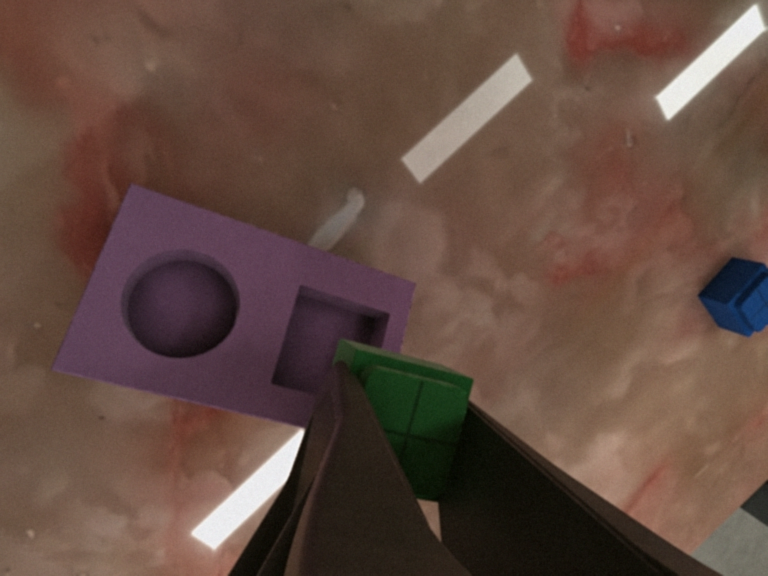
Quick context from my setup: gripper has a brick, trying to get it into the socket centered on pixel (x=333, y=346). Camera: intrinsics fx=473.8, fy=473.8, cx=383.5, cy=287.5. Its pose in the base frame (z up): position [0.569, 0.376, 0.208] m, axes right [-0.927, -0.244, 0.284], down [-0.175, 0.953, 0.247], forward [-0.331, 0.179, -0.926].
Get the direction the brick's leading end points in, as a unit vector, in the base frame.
[-0.04, 0.21, -0.98]

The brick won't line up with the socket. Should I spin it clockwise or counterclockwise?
Spin it 2° clockwise.

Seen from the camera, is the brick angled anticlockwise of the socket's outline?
Yes

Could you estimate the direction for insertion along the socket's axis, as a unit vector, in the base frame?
[0.00, 0.42, -0.91]

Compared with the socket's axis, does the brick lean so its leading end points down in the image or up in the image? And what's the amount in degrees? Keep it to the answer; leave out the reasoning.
12° up

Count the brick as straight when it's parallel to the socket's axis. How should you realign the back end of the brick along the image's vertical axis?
Tilt it up

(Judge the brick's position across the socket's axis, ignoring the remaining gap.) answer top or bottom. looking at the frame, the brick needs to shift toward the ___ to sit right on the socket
top

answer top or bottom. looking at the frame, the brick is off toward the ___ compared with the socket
bottom

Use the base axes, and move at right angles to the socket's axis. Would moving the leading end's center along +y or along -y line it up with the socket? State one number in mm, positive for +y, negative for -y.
-16

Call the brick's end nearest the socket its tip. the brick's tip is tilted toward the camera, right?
no

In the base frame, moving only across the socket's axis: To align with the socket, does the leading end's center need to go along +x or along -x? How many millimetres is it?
8 mm +x

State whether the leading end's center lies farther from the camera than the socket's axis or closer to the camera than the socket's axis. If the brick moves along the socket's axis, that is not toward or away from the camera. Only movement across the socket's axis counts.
farther

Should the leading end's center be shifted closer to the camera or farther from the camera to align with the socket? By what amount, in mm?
6 mm closer
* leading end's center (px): (377, 407)
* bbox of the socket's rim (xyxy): [270, 284, 390, 408]
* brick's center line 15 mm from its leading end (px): (394, 423)
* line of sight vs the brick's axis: 23°
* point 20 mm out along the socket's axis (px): (352, 342)
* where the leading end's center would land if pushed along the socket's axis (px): (352, 403)
